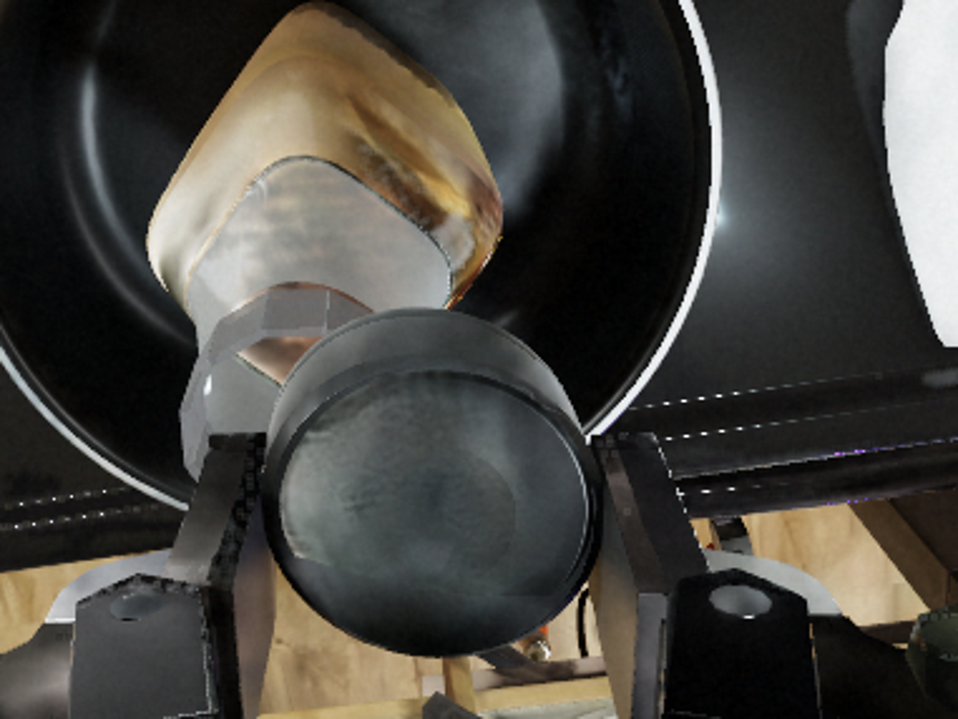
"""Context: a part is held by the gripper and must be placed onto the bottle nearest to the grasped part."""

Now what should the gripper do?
Tilt the part's tail end 4° away from the camera, pivoting on its leading end. Move the part 17.1 mm left and 7.0 mm away from the camera. Then slide it straight on.
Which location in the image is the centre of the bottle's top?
[298, 437]
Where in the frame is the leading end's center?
[424, 451]
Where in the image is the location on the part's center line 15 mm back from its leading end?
[429, 501]
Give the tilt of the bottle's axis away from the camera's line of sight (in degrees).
27°
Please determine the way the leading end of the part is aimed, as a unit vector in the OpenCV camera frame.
[0.04, -0.36, 0.93]
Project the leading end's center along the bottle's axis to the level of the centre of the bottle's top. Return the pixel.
[418, 394]
